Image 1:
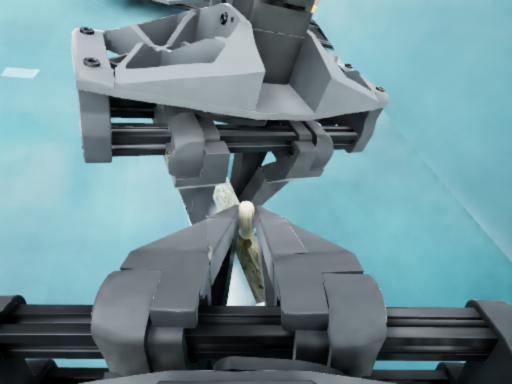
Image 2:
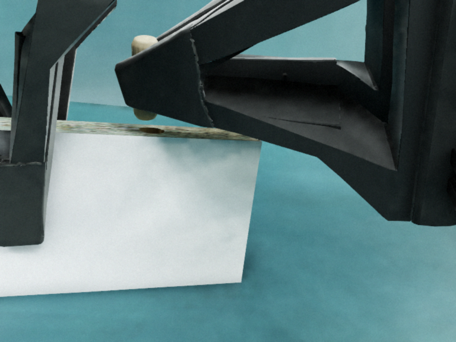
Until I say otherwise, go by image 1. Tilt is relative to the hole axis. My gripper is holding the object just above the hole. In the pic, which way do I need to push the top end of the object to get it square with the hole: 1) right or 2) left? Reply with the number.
1

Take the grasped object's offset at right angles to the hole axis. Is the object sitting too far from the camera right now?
Yes

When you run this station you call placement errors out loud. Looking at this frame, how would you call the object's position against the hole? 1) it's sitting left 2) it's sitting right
1

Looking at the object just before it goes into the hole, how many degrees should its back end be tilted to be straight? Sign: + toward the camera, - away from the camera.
-7°

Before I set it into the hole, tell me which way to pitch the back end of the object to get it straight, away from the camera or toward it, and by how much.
Away from the camera by 7°
